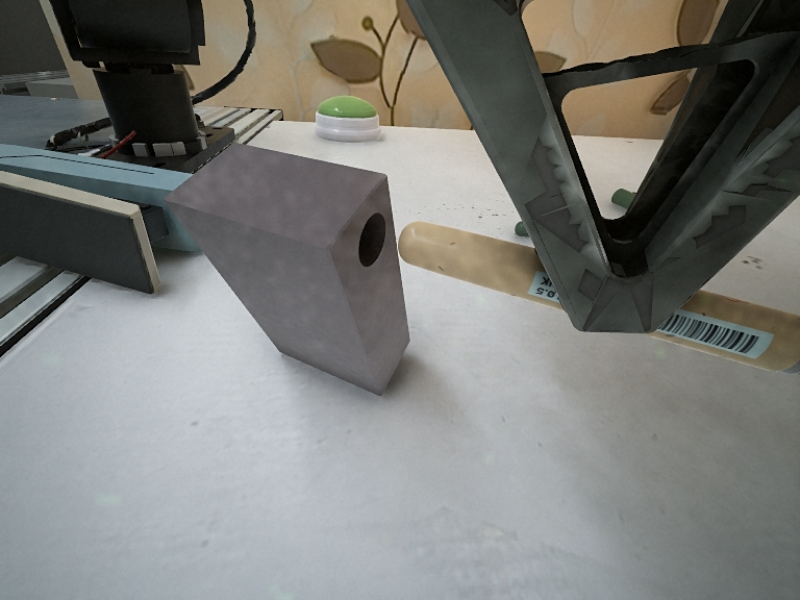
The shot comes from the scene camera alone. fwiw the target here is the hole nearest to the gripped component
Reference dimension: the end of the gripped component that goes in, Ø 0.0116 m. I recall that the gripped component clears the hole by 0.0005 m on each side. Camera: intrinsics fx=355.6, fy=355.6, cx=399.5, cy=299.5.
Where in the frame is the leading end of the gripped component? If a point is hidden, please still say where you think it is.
(400, 238)

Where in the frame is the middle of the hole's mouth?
(372, 240)

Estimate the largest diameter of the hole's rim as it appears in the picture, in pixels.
55

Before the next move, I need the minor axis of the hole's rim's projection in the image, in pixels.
24

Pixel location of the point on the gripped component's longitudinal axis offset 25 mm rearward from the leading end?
(505, 267)

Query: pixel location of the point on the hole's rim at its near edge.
(360, 237)

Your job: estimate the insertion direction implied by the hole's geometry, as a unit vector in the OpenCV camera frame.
[-0.90, -0.30, 0.32]

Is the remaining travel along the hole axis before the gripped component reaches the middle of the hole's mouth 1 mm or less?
No

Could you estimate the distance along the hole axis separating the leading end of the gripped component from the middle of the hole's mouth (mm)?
4.3

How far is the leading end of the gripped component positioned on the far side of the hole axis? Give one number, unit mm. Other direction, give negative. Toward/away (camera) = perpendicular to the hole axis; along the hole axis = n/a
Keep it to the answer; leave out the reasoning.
4.9

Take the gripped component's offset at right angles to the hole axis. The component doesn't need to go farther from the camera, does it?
No, it doesn't.

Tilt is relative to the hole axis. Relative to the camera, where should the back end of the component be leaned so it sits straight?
Toward the camera
